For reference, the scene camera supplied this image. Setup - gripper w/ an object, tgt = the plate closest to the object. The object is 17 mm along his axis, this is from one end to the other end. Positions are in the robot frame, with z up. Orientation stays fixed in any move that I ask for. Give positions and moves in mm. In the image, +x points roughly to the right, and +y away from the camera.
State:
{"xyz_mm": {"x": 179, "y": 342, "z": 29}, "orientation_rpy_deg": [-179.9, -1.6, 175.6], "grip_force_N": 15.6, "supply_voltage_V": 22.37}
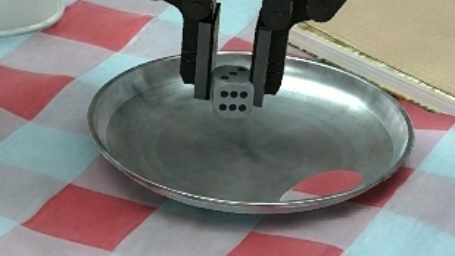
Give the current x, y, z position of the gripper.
{"x": 179, "y": 342, "z": 29}

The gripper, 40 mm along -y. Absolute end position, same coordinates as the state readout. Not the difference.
{"x": 179, "y": 302, "z": 29}
